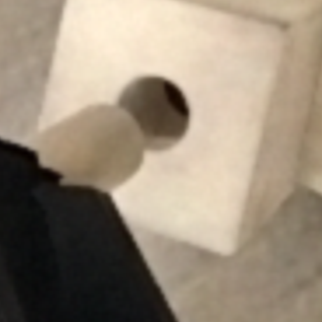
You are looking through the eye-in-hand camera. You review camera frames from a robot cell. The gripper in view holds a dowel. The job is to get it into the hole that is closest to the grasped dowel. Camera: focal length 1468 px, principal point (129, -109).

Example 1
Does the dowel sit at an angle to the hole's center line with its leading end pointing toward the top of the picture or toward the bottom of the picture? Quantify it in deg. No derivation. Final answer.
0°
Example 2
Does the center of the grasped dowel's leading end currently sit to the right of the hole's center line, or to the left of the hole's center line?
Right
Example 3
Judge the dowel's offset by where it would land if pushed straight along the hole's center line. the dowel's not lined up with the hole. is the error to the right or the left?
to the right
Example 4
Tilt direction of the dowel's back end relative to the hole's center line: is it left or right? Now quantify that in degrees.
0°
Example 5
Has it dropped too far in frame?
No
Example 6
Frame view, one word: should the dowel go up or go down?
down
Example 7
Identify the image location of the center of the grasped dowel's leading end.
(107, 143)
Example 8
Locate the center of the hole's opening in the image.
(152, 113)
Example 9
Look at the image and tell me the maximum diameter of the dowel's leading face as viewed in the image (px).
84
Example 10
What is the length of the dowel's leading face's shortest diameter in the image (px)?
75
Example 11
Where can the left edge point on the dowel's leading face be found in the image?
(68, 139)
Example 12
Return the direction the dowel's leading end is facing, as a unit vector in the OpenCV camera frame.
[0.36, -0.07, 0.93]
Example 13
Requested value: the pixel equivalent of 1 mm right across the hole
7.5
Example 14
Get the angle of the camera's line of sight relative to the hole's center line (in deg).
23
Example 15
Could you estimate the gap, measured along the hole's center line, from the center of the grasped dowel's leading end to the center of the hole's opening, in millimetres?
21.7
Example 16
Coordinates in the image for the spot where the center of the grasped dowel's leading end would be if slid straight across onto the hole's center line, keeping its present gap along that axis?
(87, 154)
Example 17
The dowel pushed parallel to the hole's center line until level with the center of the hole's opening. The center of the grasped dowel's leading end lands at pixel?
(170, 103)
